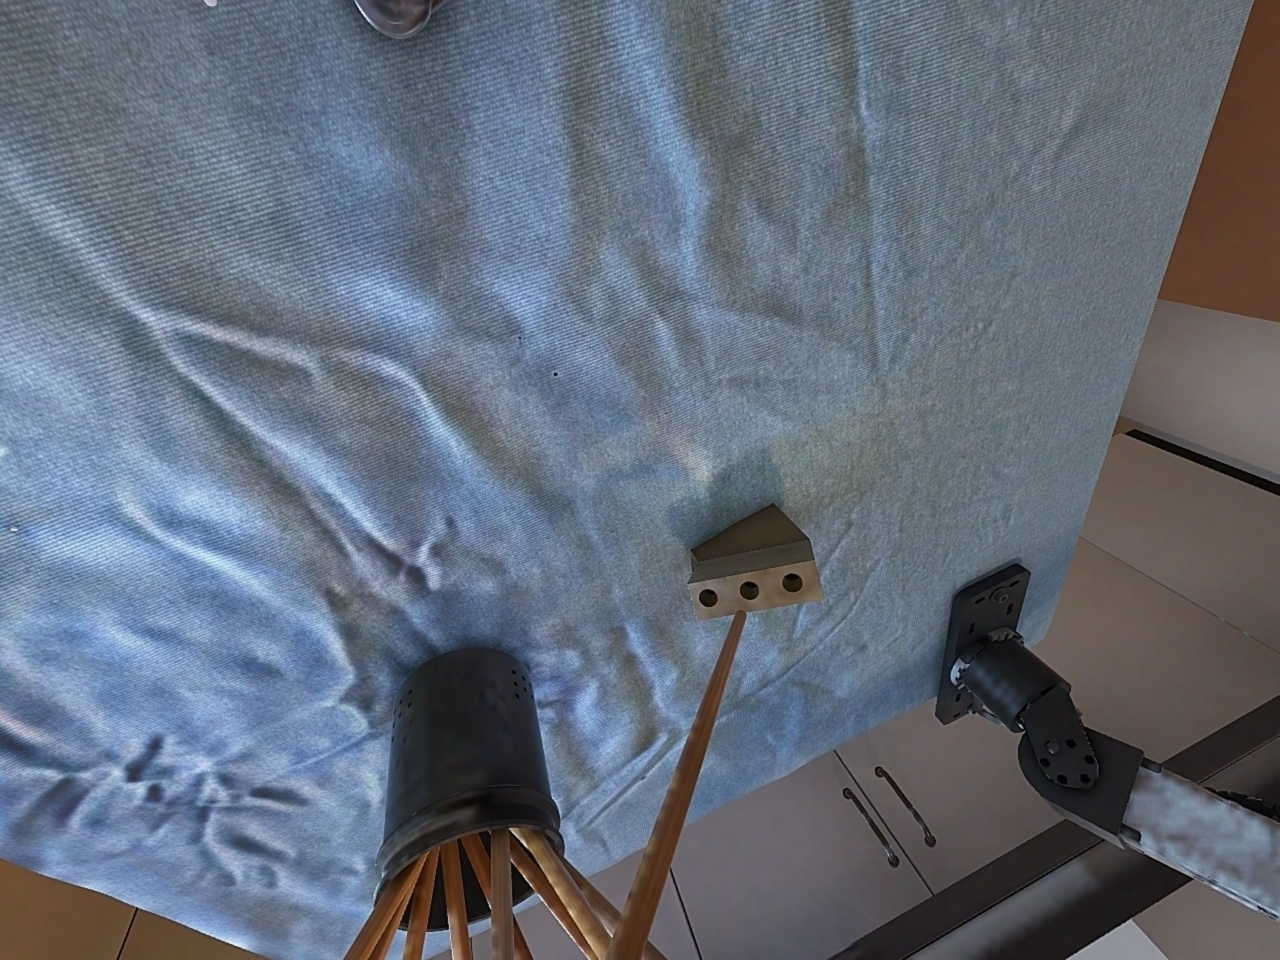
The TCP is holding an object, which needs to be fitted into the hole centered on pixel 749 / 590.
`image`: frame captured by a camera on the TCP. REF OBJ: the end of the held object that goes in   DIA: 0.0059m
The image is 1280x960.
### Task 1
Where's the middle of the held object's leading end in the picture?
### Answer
(741, 614)
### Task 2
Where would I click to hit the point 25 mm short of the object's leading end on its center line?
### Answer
(732, 641)
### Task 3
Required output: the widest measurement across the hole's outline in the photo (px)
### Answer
20
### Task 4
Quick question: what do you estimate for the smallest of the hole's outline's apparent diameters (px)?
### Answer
18
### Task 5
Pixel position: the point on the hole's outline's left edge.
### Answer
(739, 588)
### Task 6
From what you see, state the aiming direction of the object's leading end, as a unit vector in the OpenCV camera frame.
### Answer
[0.34, -0.25, 0.91]
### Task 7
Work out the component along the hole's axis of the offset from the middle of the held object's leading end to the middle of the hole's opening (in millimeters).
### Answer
12
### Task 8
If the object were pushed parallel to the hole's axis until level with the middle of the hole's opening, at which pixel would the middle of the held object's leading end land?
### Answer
(742, 605)
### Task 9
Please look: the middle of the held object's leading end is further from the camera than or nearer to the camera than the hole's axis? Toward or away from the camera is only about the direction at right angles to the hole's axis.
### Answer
further
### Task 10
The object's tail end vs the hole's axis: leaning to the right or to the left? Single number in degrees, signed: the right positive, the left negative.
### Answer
-5
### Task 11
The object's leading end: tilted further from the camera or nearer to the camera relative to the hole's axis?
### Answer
nearer
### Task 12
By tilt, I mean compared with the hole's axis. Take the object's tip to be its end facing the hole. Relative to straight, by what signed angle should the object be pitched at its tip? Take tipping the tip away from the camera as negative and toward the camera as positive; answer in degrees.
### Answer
-7°
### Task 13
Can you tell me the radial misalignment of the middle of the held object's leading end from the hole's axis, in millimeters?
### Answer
8
